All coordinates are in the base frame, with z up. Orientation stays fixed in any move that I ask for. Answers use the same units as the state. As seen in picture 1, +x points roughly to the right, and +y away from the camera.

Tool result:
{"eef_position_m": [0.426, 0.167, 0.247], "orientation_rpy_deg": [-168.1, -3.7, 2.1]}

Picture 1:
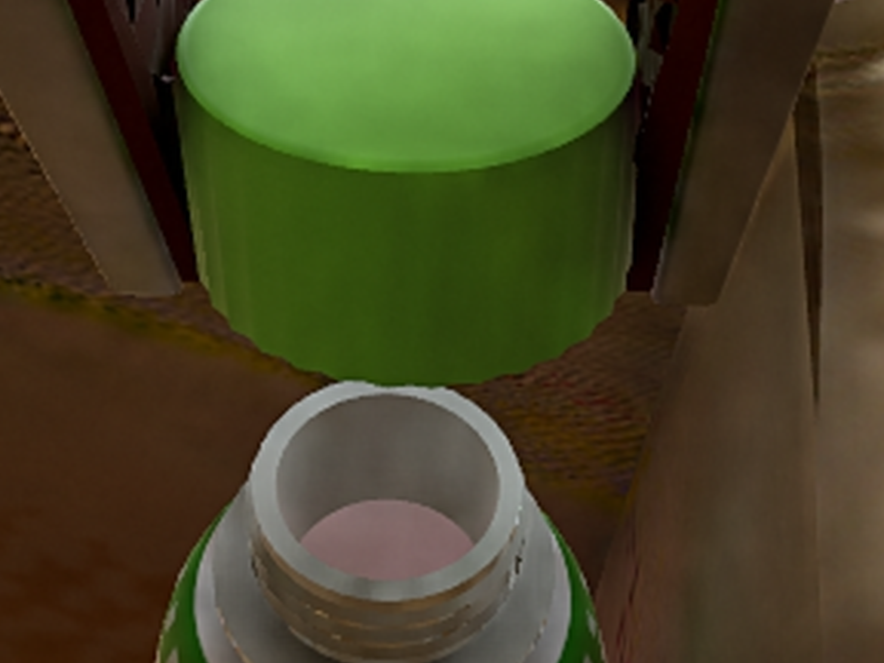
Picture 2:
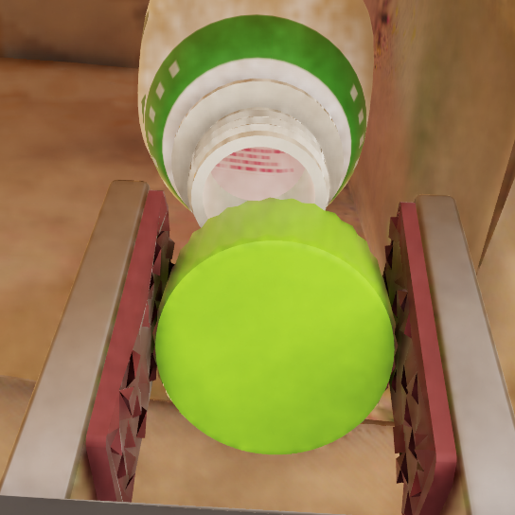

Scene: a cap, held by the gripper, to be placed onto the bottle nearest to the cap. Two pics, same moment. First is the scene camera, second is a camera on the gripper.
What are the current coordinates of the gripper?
[0.426, 0.167, 0.247]
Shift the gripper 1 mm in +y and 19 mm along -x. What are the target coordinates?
[0.407, 0.168, 0.247]
